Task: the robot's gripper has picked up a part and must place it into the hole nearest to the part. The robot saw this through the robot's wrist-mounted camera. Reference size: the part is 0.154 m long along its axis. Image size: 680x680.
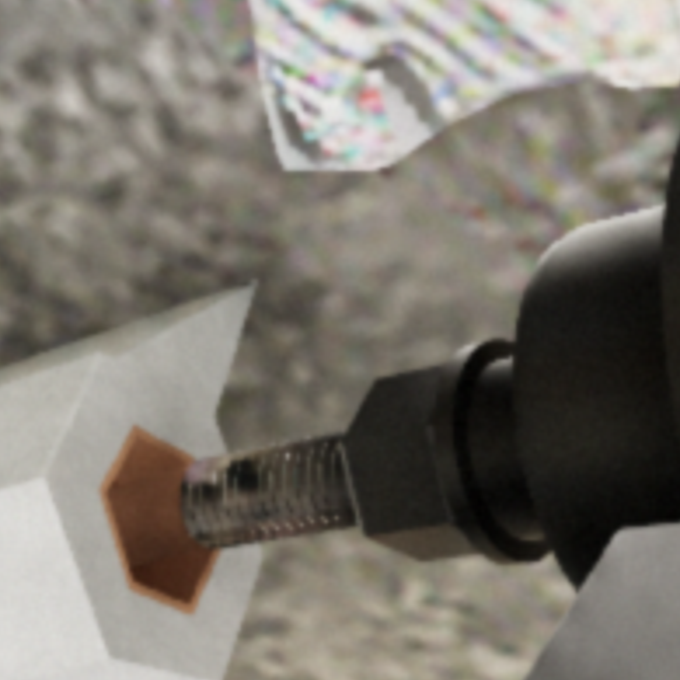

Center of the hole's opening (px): (163, 520)
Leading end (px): (202, 505)
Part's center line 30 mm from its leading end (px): (512, 450)
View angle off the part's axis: 49 degrees
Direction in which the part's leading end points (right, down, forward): [-0.80, 0.18, 0.57]
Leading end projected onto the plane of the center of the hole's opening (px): (141, 521)
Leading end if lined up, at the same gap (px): (223, 504)
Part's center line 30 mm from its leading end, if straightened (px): (527, 415)

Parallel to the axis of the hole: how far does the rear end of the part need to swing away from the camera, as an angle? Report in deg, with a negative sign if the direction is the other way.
7

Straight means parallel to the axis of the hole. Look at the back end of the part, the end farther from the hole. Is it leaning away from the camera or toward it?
Toward it

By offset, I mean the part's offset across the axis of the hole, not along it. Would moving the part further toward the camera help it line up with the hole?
No

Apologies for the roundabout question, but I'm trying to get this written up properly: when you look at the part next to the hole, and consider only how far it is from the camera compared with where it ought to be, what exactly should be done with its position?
Move it farther from the camera

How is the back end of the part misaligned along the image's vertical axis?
Tilted down

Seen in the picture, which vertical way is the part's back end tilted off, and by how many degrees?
Down, 4°
